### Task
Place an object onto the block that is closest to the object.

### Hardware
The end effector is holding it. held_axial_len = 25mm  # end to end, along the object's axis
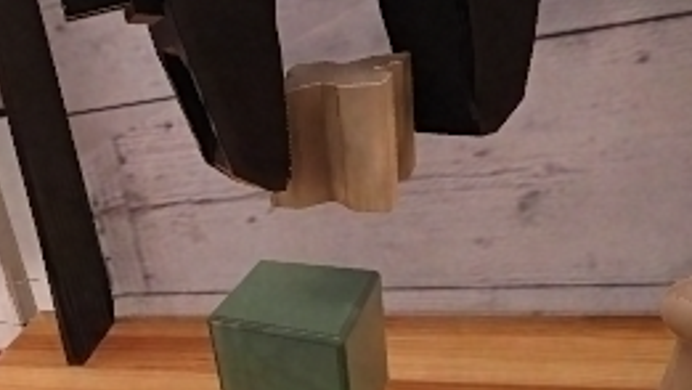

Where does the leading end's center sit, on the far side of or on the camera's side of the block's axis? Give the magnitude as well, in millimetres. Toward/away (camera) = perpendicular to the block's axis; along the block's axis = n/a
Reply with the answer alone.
Far side, 10 mm
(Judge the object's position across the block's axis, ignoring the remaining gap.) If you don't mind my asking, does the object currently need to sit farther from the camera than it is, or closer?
closer
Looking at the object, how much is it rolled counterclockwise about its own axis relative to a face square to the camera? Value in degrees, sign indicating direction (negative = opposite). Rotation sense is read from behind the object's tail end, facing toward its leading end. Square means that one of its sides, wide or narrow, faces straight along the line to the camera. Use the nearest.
-17.6
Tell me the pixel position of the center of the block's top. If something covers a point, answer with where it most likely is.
x=293, y=292
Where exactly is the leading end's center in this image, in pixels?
x=344, y=186
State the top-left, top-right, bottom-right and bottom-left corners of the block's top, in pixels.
x=258, y=257, x=381, y=267, x=342, y=340, x=203, y=318
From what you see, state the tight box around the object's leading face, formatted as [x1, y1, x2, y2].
[268, 165, 416, 213]
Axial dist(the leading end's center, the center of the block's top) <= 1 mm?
No
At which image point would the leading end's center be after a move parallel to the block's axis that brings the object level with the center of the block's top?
x=352, y=266
